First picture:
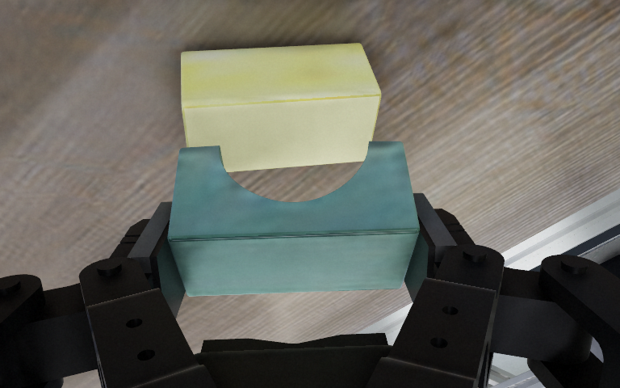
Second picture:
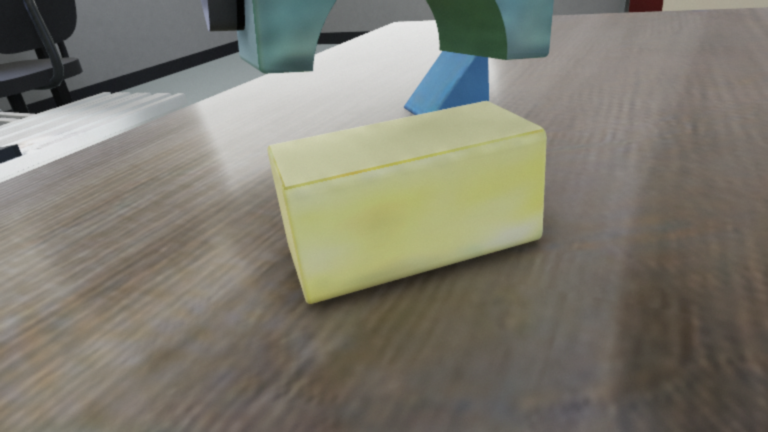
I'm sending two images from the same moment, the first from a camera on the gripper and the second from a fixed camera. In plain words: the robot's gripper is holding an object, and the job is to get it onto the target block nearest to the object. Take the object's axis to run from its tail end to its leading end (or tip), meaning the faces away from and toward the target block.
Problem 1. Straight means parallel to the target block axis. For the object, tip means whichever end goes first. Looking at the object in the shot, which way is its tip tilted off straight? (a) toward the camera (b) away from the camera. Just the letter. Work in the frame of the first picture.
a
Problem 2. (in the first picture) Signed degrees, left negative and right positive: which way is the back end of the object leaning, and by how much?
-7°
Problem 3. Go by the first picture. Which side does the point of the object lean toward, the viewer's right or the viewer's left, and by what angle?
The viewer's right, 7°
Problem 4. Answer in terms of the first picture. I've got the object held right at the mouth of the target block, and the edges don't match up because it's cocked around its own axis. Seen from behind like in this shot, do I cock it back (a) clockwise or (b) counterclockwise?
a
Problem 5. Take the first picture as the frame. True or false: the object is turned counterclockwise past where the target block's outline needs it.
True
